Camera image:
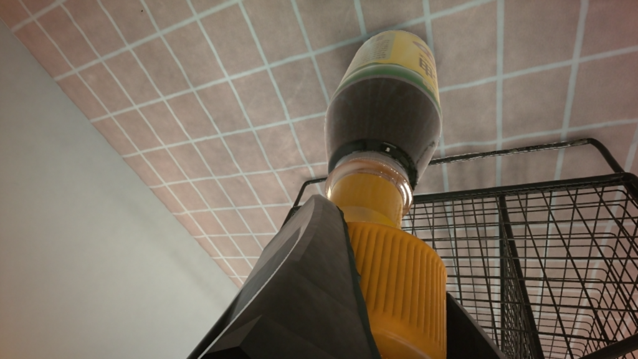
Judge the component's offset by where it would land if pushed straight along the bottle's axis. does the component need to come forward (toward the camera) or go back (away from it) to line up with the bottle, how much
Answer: back, 13 mm
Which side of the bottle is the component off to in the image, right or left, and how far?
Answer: Right, 5 mm
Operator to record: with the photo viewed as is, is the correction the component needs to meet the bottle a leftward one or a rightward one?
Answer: Leftward
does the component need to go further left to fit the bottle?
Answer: yes
